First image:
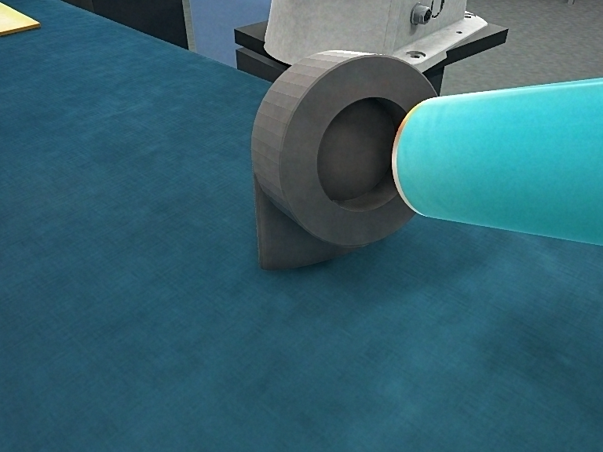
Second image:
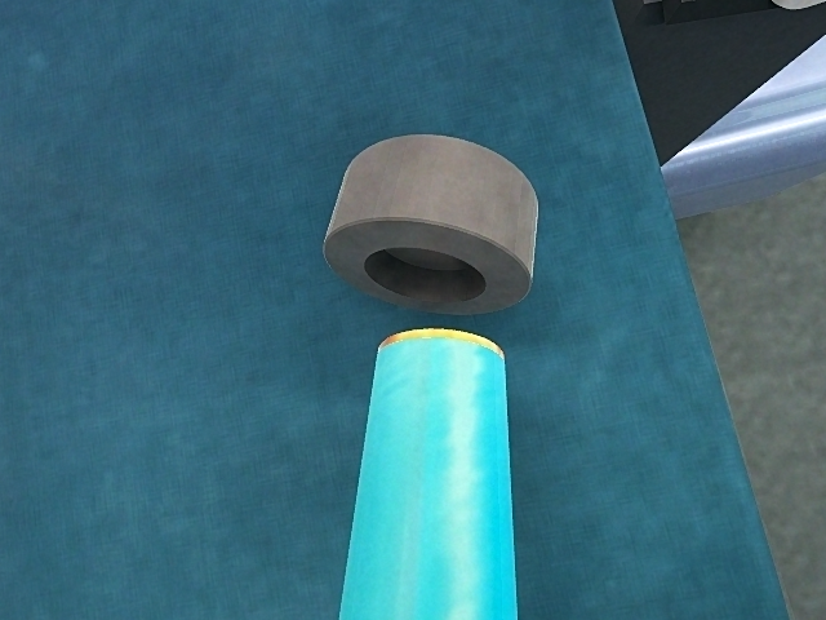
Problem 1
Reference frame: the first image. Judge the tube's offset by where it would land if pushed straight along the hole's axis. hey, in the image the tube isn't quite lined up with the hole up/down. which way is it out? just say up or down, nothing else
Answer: up
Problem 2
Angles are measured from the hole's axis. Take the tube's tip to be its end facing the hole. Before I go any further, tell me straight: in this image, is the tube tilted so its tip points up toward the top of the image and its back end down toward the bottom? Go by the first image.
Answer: No
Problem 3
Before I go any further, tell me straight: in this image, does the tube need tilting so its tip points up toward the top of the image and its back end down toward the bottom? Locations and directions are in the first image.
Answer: Yes
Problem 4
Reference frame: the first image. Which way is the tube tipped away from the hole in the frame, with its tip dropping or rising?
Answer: dropping
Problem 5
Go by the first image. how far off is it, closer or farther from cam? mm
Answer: farther, 7.5 mm
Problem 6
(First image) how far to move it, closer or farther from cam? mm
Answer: closer, 7.5 mm
